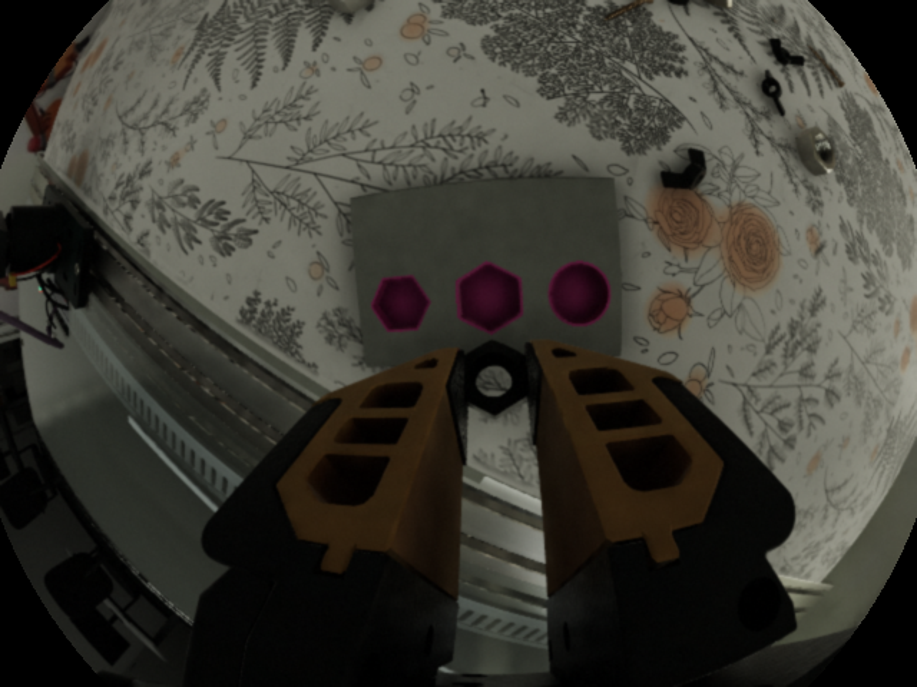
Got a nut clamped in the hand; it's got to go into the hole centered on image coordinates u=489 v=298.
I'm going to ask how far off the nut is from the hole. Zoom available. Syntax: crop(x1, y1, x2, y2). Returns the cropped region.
crop(250, 210, 580, 540)
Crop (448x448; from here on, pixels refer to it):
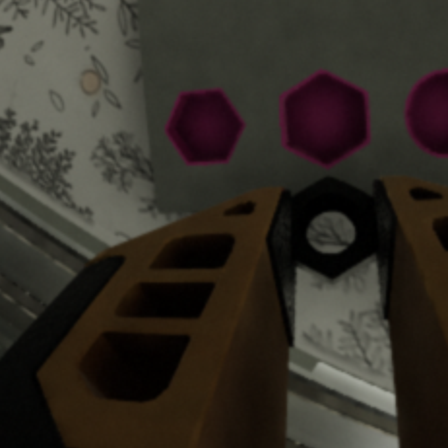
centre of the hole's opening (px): [324, 119]

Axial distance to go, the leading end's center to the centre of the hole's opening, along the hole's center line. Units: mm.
Unclear when looking along the axis: about 21 to 34 mm. A look from the side would settle it.

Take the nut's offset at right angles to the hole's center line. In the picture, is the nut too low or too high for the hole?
It's too low in the picture.

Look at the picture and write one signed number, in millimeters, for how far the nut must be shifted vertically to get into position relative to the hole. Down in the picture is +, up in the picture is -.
-21.8 mm
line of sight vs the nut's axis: 12.1°
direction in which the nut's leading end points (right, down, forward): [0.12, 0.33, 0.94]
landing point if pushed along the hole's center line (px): [332, 203]

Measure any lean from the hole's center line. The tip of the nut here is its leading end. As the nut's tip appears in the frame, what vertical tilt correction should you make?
Tip tilted up

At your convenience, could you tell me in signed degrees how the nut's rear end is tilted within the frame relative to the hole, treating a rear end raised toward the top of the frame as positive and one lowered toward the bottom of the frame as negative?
+31.4°

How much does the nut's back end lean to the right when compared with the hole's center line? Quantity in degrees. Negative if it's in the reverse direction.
-1.3
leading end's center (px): [331, 237]
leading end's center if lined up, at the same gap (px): [321, 130]
